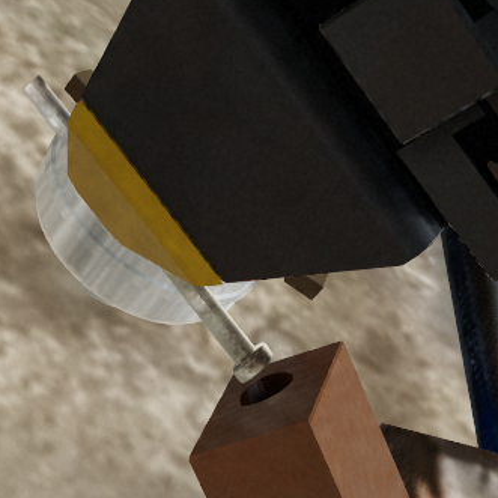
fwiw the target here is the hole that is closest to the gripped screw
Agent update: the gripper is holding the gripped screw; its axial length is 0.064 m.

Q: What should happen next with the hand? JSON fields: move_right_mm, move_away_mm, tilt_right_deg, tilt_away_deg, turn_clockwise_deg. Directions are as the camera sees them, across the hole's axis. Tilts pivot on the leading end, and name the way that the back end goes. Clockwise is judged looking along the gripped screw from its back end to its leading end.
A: {"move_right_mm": -0.1, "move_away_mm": 0.1, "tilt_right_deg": 14, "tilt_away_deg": -5, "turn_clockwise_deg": 0}
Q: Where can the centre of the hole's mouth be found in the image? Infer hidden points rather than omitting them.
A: x=266, y=387
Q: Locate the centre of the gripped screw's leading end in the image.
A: x=258, y=368
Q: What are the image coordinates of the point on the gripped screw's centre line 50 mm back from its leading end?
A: x=83, y=147
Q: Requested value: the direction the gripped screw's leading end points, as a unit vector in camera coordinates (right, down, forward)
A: [0.59, 0.77, 0.27]
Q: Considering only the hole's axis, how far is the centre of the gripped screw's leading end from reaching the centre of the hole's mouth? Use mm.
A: 4.1 mm
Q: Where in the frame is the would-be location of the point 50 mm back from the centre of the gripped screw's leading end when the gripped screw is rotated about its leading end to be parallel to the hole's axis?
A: x=145, y=114
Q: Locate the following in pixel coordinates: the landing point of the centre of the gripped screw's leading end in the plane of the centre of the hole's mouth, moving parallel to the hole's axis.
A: x=266, y=387
